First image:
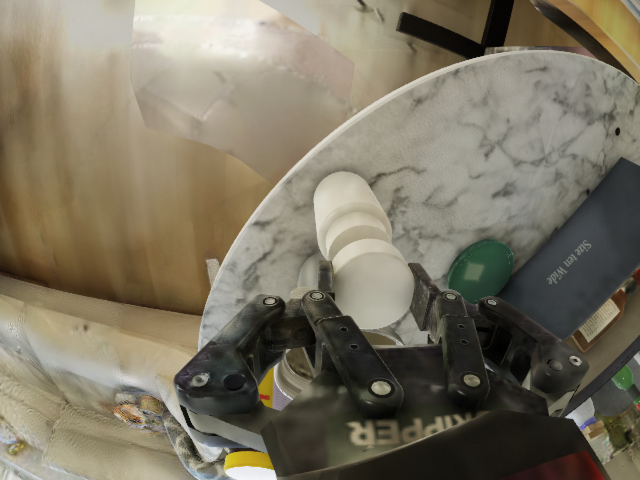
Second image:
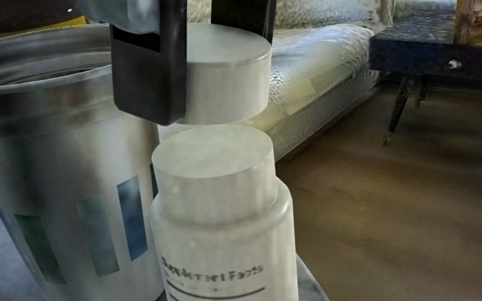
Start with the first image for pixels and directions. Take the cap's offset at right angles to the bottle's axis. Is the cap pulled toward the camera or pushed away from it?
pushed
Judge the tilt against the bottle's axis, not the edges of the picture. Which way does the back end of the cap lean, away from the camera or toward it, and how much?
Toward the camera, 9 degrees.
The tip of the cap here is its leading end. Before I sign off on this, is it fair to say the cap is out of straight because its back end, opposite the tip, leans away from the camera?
No
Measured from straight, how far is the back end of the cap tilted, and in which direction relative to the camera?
9°, toward the camera
